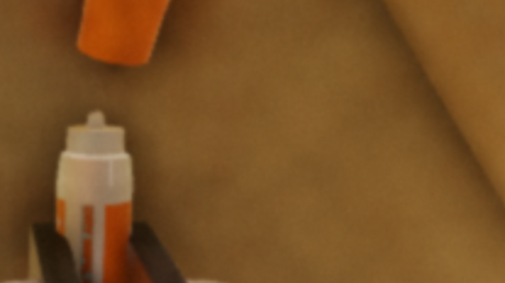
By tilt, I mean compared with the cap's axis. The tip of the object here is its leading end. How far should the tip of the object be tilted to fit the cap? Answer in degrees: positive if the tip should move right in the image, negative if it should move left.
+12°
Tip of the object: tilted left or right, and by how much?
Left by 12°
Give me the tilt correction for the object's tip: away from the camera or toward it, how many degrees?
Toward the camera, 16°
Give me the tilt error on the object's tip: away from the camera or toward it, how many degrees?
Away from the camera, 16°
